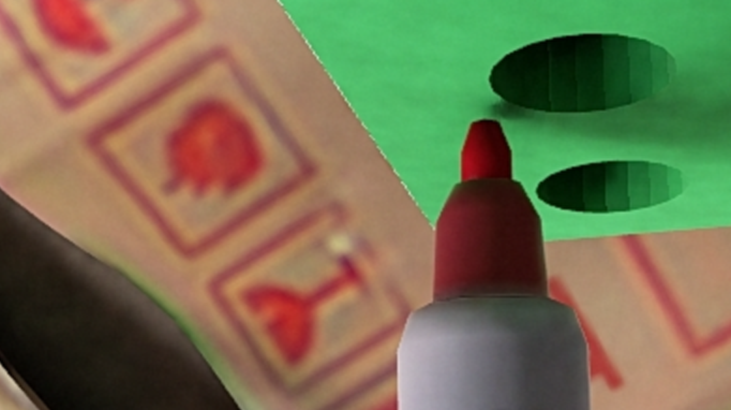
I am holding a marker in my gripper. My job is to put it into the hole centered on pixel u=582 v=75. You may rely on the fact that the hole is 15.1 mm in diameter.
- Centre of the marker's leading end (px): [484, 118]
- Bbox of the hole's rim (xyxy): [489, 34, 676, 112]
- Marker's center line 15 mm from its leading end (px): [490, 290]
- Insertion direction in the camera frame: [-0.01, -0.98, 0.21]
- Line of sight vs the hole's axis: 66 deg
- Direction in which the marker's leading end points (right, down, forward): [-0.03, -0.99, 0.12]
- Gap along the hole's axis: 0.9 mm
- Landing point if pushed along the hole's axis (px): [484, 108]
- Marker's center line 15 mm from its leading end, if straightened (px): [489, 287]

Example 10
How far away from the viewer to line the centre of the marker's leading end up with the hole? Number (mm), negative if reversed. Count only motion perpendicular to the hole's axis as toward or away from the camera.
-5.7

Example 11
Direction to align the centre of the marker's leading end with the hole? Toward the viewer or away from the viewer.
Toward
